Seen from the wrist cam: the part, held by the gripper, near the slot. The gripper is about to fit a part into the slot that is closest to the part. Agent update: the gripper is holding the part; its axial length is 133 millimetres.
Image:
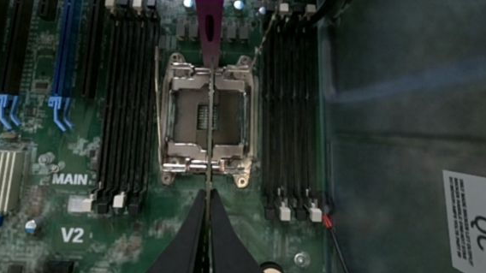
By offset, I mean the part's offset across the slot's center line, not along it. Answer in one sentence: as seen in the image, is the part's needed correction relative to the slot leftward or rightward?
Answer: Its needed correction is leftward.
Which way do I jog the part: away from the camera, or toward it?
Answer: toward
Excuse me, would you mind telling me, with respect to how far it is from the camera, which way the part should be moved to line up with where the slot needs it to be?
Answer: Nearer the camera
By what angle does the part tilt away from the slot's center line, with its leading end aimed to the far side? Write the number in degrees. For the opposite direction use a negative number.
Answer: +9.5
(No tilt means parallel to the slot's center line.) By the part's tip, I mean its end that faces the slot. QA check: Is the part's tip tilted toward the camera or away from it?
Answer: The tip is tilted 9.5° away from the camera.
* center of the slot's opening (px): x=209, y=30
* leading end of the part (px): x=212, y=70
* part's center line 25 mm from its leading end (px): x=211, y=115
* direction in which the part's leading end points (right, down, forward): [0.02, -0.95, 0.32]
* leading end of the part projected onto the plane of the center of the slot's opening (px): x=213, y=40
